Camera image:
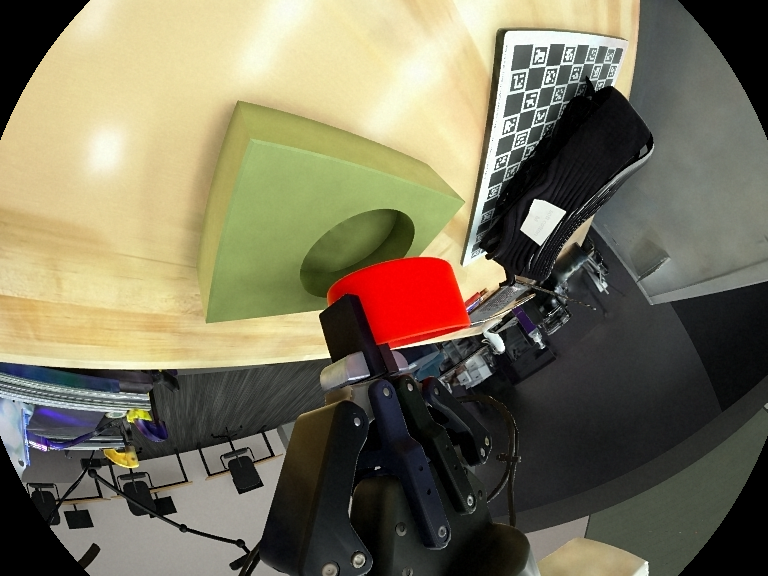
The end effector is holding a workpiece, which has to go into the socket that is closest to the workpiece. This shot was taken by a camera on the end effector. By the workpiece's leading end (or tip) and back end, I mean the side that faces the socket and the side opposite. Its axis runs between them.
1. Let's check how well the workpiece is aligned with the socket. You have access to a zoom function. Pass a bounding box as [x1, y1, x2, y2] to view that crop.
[240, 150, 490, 400]
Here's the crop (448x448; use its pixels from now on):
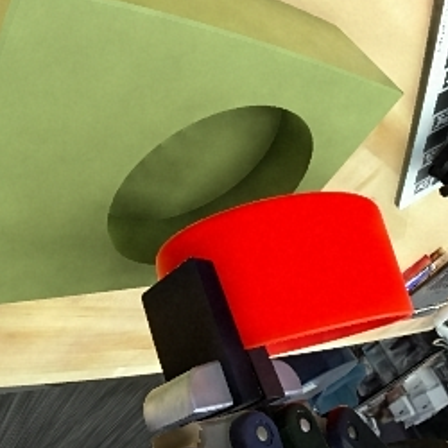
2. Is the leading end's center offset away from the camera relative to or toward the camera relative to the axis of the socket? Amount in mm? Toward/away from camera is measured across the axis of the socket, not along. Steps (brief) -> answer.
Leading end at (267,234), socket at (215,194)
Gap along the axis ≈ 19.7 mm
Pushed straight in, it lands at (238,188)
Its miss has a component of 6.8 px away from the camera
Scale that way ≈ 1.61 px/mm
Offset = 6.8 / 1.61 = 4.2 mm
Answer: 4.2 mm away
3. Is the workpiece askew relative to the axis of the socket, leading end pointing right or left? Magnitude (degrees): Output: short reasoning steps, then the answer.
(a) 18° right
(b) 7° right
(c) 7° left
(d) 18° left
Leading end at (267,234)
30 mm back along its center line: (290,329)
If it were straight, that would be at (318,314)
The difference has a component of 31.6 px left
At about 3.41 px/mm, that's 31.6 / 3.41 = 9.3 mm
Its back end leans asin(9.3 / 30) = 18° that way, so its leading end points right
Answer: a
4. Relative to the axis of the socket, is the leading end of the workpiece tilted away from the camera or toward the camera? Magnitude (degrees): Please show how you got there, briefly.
If it were straight, the workpiece would be seen about 65° from end-on
It's seen about 74° from end-on
Its back end leans 74 - 65 = 9° away from the camera, so its leading end points toward the camera
Answer: 9° toward
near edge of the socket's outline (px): (174,133)
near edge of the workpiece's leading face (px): (242,201)
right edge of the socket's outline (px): (312,135)
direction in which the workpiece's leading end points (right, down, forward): [-0.22, -0.94, 0.25]
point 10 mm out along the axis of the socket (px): (229,218)
